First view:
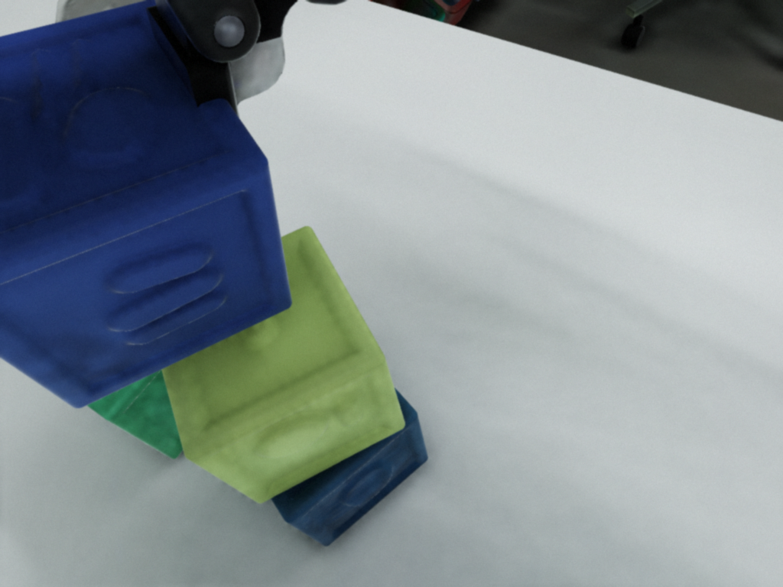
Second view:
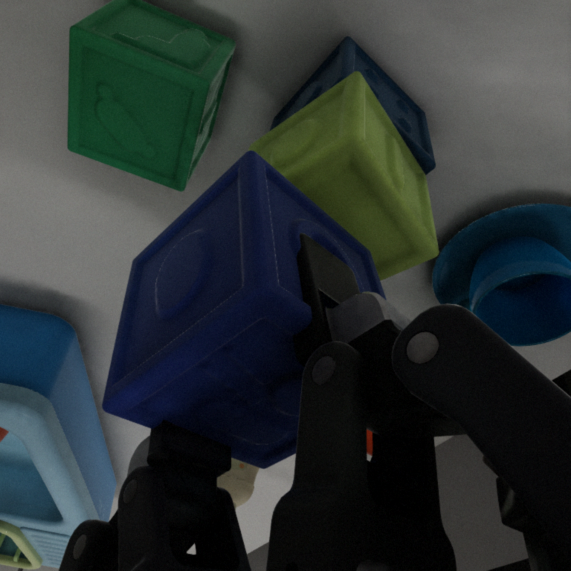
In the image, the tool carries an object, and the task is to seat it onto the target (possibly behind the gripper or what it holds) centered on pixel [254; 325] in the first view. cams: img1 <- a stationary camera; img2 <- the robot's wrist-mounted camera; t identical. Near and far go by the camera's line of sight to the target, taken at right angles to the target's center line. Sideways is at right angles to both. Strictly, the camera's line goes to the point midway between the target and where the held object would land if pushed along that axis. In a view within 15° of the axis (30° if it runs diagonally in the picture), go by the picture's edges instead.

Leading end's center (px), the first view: (153, 275)
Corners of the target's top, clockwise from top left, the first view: (140, 297), (309, 220), (386, 357), (183, 461)
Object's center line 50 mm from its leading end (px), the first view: (61, 125)
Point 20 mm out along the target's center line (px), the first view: (225, 284)
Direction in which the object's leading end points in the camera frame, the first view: [-0.07, 0.50, 0.86]
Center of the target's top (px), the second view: (331, 238)
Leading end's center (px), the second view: (253, 254)
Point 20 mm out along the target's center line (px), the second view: (327, 277)
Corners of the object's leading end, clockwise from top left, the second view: (131, 259), (251, 143), (371, 250), (254, 331)
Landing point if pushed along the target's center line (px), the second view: (261, 225)
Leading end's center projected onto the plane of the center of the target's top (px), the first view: (180, 306)
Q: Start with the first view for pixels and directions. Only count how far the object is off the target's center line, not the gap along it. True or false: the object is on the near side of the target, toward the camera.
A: False
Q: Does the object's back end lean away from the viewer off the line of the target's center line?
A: No
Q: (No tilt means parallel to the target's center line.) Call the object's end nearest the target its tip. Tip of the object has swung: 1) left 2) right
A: 1
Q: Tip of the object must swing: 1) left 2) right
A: 2
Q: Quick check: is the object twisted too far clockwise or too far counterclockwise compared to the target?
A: counterclockwise
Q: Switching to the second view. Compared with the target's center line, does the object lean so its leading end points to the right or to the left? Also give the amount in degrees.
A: Left, 11.5°
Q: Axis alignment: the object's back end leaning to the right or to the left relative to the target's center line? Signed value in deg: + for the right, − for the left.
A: +11.5
